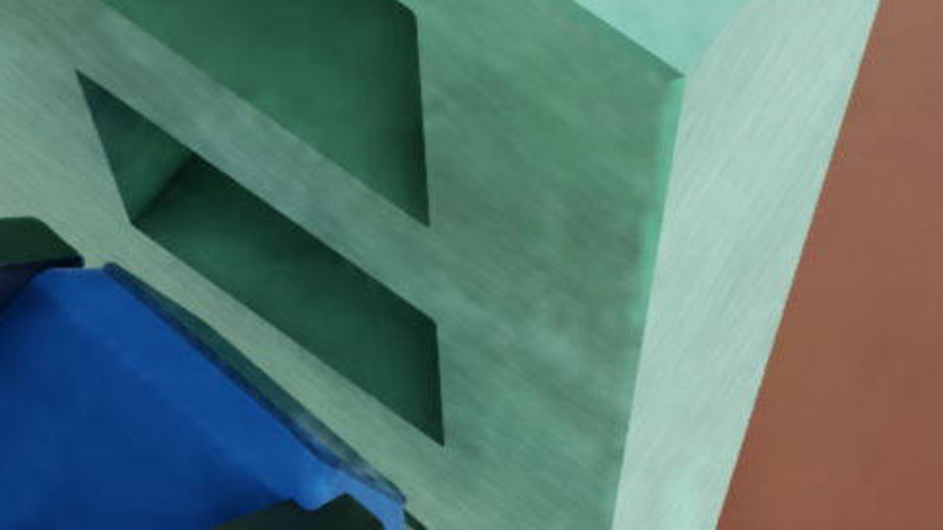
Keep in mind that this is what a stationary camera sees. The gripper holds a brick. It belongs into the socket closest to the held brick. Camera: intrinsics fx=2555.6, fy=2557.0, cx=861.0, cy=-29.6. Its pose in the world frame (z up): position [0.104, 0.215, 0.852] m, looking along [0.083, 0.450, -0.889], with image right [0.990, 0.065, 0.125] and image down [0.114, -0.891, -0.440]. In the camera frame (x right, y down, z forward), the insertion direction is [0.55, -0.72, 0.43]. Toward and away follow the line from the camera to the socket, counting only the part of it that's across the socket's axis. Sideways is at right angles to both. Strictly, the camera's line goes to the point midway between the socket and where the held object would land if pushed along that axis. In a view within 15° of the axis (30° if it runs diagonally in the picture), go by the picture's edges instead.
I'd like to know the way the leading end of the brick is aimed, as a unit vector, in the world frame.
[0.55, 0.80, 0.22]

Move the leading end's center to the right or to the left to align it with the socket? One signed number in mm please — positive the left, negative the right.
5.8

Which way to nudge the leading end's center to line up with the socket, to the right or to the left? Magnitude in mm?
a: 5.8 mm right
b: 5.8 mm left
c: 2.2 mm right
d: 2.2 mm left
b

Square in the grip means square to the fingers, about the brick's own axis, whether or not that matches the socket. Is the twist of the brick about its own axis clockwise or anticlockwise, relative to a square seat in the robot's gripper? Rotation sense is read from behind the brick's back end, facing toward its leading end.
Anticlockwise

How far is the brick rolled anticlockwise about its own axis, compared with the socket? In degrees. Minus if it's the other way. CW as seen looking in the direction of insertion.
6.4

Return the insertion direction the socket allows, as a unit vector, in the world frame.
[0.50, 0.87, 0.00]

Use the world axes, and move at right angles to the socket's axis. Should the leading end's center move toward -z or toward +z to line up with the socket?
-z

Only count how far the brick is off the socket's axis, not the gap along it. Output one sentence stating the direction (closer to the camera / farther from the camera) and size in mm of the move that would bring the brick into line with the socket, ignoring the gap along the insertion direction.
Move it 3.4 mm farther from the camera.

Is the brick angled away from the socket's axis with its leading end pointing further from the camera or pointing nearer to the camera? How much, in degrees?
Nearer, 13.3°

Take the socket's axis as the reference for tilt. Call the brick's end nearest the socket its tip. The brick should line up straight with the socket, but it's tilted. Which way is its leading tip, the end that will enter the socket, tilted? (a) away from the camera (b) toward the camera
b

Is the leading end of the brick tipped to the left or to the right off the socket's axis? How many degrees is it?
Right, 1.1°

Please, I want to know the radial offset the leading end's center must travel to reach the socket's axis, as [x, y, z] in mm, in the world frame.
[-5.6, 3.2, -1.8]

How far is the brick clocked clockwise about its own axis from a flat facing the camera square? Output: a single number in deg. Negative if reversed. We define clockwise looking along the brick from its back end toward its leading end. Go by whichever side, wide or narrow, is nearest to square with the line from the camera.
-20.9

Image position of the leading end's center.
[264, 382]

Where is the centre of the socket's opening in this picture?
[270, 269]

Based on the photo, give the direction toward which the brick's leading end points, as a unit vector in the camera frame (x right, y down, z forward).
[0.63, -0.75, 0.21]

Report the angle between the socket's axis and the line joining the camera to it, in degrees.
77.6°

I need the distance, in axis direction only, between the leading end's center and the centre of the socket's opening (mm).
8.5 mm

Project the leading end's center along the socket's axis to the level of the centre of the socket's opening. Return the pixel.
[328, 304]
